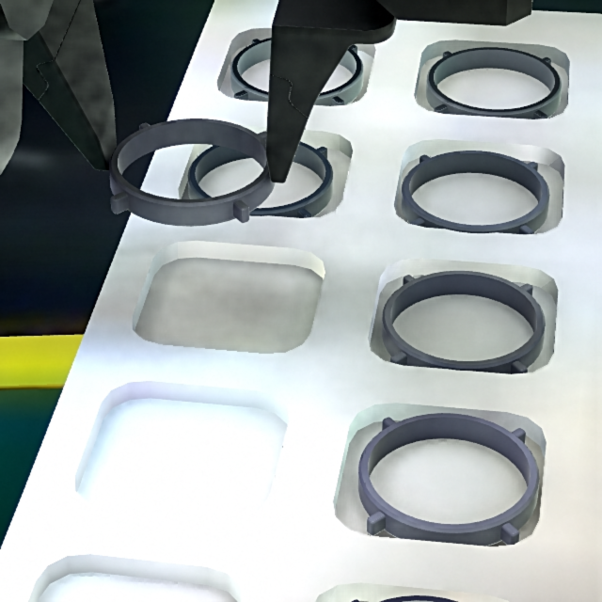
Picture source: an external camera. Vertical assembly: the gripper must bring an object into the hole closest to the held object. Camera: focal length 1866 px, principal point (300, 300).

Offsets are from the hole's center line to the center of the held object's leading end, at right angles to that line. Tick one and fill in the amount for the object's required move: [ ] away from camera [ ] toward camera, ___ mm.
Toward camera, 3 mm
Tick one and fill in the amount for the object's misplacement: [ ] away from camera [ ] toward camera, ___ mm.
Away from camera, 3 mm
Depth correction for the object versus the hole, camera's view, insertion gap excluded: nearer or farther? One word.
nearer
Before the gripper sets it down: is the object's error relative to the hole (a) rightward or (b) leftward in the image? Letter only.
b
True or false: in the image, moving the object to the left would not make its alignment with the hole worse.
False
